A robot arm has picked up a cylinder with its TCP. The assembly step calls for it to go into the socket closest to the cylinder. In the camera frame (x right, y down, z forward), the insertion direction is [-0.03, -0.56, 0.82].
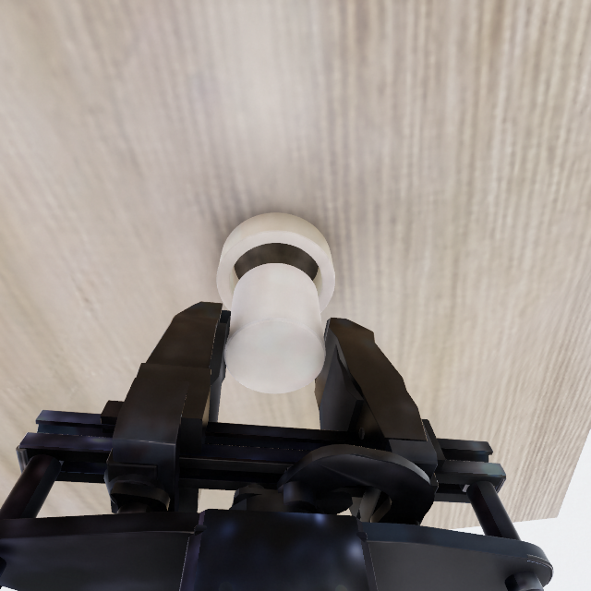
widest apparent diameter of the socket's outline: 93 px
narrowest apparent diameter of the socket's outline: 77 px
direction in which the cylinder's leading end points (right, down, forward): [-0.03, -0.55, 0.83]
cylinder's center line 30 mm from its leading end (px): [275, 359]
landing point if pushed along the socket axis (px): [275, 293]
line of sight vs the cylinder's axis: 34°
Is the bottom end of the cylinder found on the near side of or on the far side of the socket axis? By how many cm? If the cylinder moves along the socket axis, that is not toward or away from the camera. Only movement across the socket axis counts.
far side, 0.35 cm
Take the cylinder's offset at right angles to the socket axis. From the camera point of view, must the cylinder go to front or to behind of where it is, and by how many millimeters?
To front, 3.5 mm
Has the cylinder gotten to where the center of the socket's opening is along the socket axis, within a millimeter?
no
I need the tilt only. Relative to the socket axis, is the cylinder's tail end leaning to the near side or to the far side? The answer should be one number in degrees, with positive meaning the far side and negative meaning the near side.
-1
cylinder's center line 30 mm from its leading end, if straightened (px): [275, 360]
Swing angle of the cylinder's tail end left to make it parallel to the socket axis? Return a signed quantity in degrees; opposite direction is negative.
0
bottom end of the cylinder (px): [275, 299]
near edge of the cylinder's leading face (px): [275, 262]
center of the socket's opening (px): [276, 284]
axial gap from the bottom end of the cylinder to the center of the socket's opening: 0.38 cm
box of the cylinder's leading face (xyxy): [233, 262, 317, 332]
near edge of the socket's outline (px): [276, 243]
